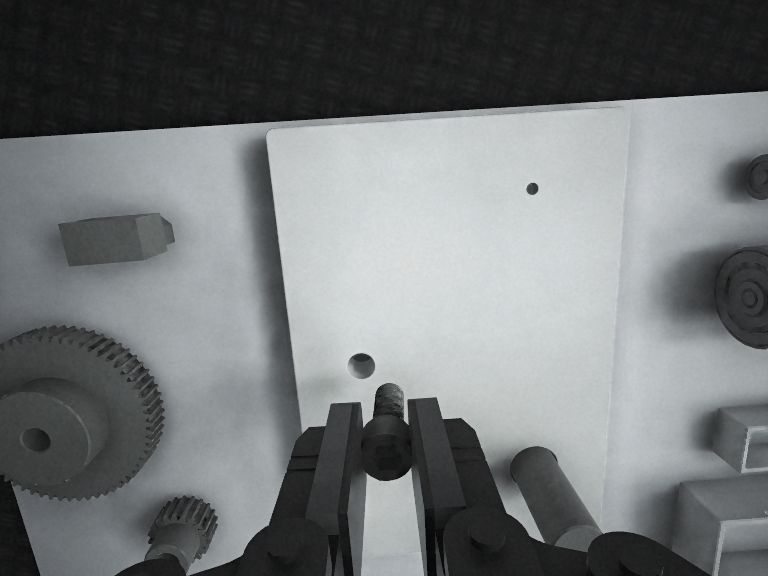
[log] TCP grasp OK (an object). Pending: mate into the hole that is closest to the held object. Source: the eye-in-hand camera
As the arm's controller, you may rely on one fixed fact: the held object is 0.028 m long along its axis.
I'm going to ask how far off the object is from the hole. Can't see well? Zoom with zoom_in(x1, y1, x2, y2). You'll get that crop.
zoom_in(290, 310, 470, 490)
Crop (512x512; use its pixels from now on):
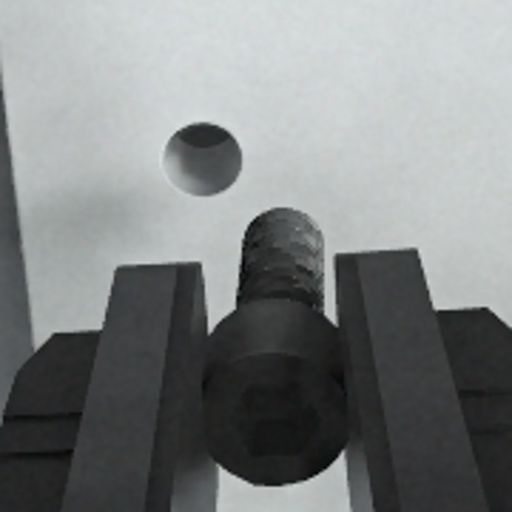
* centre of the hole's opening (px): x=202, y=160
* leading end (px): x=283, y=242
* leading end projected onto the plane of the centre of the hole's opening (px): x=275, y=154
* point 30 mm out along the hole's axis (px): x=196, y=297
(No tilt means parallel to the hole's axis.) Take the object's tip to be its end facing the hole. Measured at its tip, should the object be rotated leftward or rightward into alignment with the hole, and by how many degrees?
Leftward, 4°
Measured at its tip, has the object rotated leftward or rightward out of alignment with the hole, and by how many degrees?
Rightward, 4°
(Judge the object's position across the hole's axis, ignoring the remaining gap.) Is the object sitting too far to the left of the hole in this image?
No
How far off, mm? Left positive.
-8.3 mm
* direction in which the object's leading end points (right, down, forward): [0.04, -0.27, 0.96]
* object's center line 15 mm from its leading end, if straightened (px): x=290, y=325
